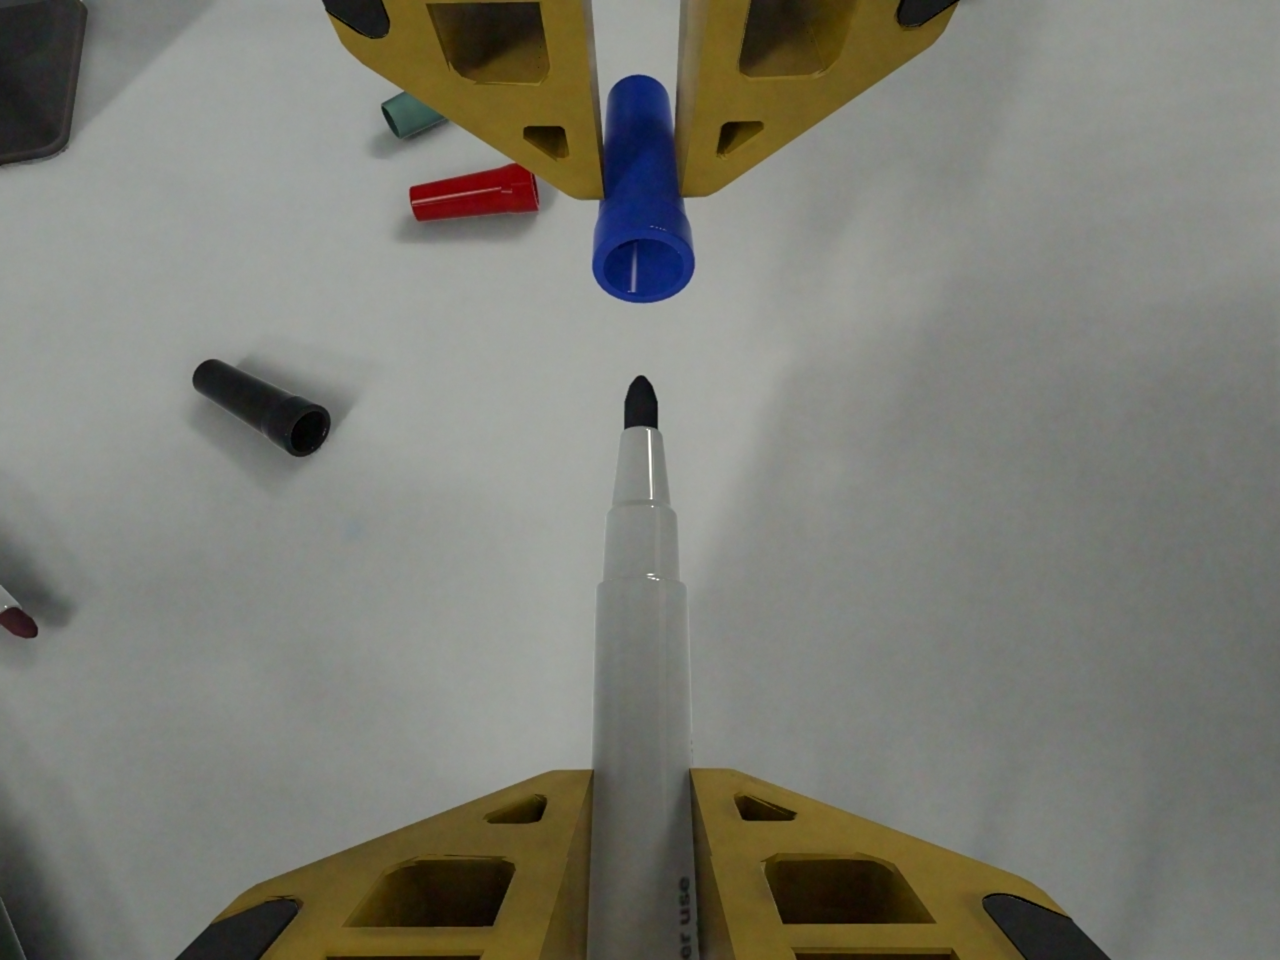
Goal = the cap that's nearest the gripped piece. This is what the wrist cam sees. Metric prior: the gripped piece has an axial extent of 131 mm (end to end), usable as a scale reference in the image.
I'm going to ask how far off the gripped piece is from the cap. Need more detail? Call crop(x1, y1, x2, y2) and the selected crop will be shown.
crop(450, 150, 840, 540)
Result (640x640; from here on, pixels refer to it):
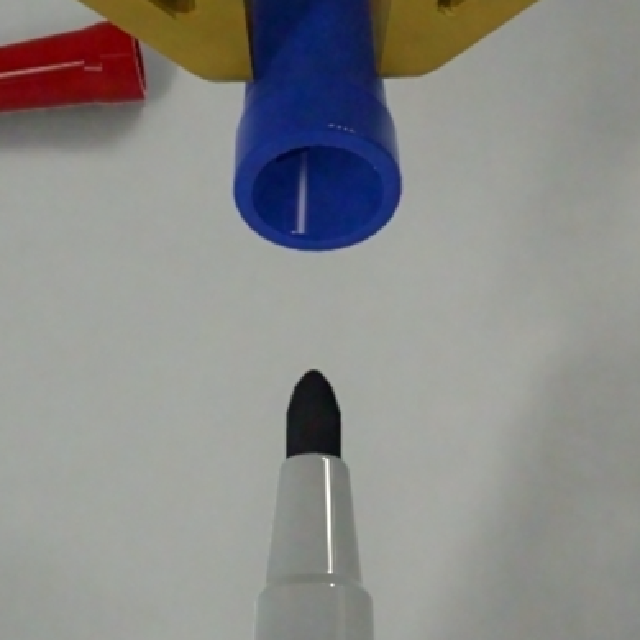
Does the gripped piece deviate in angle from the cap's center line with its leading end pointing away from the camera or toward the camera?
toward
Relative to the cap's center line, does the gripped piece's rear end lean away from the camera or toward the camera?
away
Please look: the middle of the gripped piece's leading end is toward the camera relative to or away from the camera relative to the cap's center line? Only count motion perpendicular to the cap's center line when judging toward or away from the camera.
away
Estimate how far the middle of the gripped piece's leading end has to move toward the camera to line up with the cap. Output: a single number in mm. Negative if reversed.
8.2
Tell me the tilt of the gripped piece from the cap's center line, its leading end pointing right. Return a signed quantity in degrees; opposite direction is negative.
1
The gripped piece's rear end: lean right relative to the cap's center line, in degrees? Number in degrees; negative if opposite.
-1
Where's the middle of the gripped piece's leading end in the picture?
(313, 371)
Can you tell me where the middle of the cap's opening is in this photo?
(317, 196)
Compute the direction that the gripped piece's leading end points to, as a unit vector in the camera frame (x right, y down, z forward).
[0.00, -0.94, 0.35]
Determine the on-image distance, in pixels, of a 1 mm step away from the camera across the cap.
8.8
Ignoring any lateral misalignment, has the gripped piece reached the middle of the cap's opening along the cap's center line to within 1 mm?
no
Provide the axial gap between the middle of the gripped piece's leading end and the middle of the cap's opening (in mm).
11.6
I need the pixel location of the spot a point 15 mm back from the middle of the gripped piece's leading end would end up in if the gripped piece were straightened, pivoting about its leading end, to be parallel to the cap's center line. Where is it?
(317, 529)
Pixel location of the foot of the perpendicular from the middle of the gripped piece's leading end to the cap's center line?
(321, 307)
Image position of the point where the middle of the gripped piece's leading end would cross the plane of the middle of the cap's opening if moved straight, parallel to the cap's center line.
(310, 263)
